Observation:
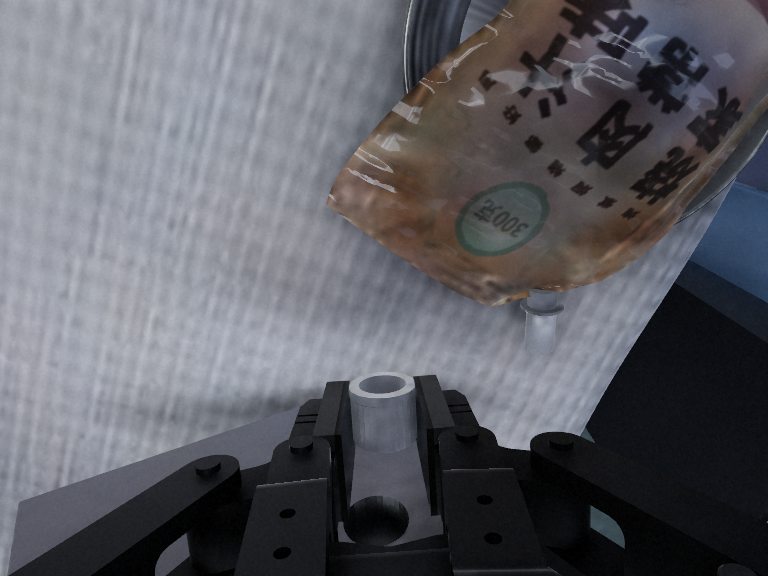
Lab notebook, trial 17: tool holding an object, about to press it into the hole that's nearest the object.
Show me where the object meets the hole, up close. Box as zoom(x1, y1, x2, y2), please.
zoom(230, 286, 520, 576)
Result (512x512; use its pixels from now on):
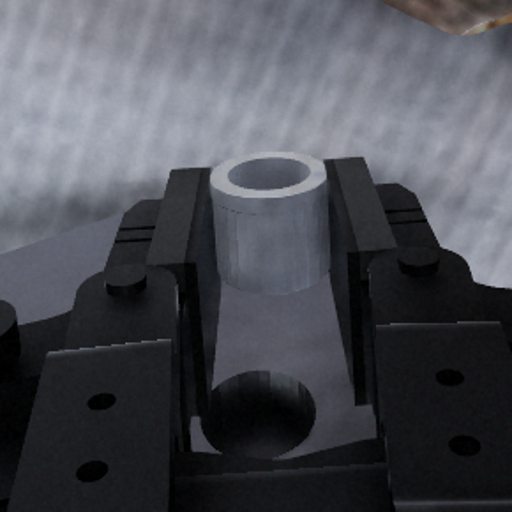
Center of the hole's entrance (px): (257,412)
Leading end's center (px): (274,267)
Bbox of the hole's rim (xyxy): [200, 370, 315, 460]
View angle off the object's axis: 62°
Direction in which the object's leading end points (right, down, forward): [0.05, 0.98, 0.21]
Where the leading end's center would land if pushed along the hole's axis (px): (284,395)
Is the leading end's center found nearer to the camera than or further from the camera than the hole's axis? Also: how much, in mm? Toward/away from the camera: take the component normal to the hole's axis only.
Further, 3.3 mm
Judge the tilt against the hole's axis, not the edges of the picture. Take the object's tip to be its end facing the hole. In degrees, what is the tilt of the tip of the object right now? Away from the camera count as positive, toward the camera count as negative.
-9°
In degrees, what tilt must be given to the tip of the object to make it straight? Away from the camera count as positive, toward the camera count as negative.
+9°
